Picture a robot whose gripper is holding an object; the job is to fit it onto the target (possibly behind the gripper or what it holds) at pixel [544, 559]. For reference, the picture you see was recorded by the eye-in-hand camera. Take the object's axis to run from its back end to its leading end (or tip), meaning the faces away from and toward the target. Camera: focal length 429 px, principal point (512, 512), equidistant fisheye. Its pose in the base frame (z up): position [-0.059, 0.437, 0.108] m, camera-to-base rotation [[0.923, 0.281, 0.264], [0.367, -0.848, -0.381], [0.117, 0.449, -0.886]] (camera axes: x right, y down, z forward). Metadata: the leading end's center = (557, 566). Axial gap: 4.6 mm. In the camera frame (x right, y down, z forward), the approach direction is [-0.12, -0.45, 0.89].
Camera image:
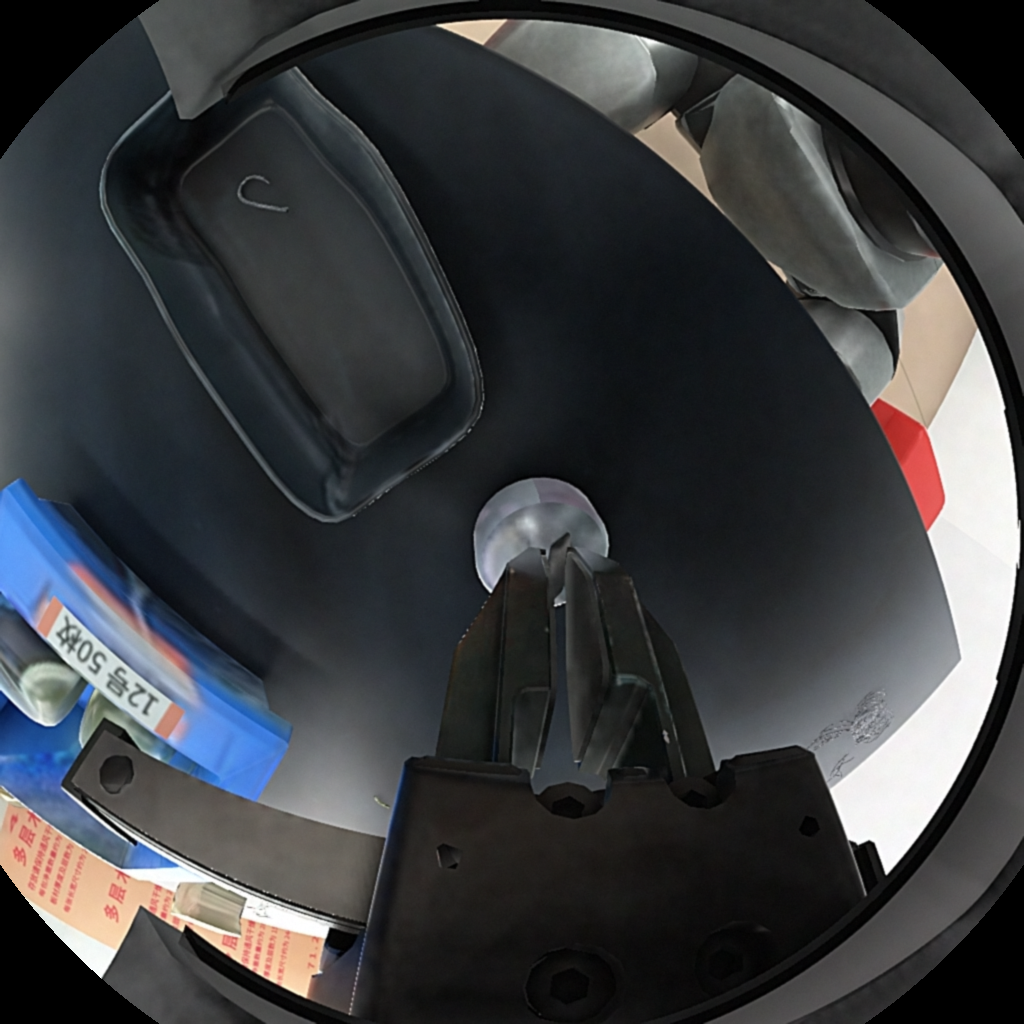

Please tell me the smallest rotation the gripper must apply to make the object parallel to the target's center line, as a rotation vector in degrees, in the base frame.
[15, 14, 0]
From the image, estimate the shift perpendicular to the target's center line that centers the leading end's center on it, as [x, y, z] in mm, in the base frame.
[-2.1, -1.5, 0.0]
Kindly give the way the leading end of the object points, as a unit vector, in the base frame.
[0.24, -0.26, -0.93]
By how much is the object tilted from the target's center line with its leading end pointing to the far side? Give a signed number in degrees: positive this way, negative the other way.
20.8
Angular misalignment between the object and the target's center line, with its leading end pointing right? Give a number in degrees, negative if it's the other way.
0.8
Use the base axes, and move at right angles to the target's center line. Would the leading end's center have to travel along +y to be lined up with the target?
no
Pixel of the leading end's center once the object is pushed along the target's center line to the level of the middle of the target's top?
(554, 556)
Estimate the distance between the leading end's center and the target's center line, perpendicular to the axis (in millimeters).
2.6
